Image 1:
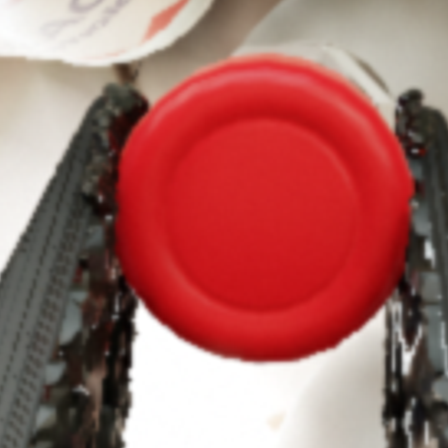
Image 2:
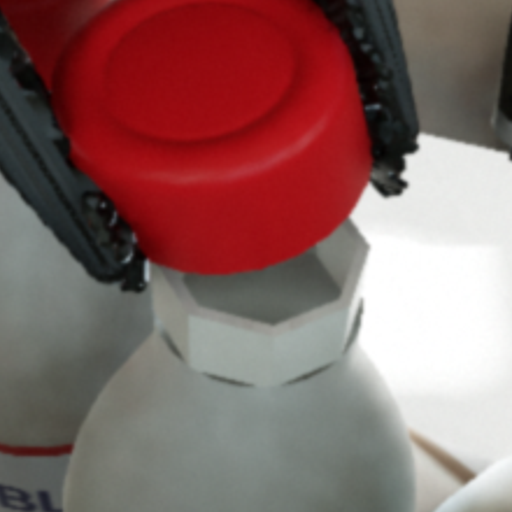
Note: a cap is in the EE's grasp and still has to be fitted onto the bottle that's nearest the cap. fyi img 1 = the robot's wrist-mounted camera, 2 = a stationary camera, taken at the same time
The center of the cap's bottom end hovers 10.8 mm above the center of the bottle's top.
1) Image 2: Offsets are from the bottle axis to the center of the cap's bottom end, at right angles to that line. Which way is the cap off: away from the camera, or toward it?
away
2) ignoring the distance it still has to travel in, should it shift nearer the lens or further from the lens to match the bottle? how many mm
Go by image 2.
nearer the lens, 3.5 mm
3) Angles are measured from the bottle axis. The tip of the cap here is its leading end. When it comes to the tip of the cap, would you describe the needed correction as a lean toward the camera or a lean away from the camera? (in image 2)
Toward
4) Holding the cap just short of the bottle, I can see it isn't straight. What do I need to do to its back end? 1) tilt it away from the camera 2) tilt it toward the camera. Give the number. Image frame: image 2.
1
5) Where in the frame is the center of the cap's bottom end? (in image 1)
(265, 195)
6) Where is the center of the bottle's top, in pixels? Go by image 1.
(280, 145)
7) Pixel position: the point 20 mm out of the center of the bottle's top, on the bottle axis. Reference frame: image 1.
(226, 152)
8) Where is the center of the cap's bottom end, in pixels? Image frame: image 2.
(235, 160)
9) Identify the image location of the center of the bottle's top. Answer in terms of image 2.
(264, 249)
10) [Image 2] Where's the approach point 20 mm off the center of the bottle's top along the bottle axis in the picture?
(272, 126)
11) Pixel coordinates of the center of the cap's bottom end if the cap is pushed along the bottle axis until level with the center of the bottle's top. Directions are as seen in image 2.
(234, 223)
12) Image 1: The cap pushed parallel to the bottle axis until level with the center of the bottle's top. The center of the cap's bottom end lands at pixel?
(291, 188)
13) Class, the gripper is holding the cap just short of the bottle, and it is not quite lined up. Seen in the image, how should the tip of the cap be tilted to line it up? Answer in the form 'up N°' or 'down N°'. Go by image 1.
down 6.4°
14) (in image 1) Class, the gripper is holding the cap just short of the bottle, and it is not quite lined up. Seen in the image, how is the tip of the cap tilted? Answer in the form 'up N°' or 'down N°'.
up 6.4°
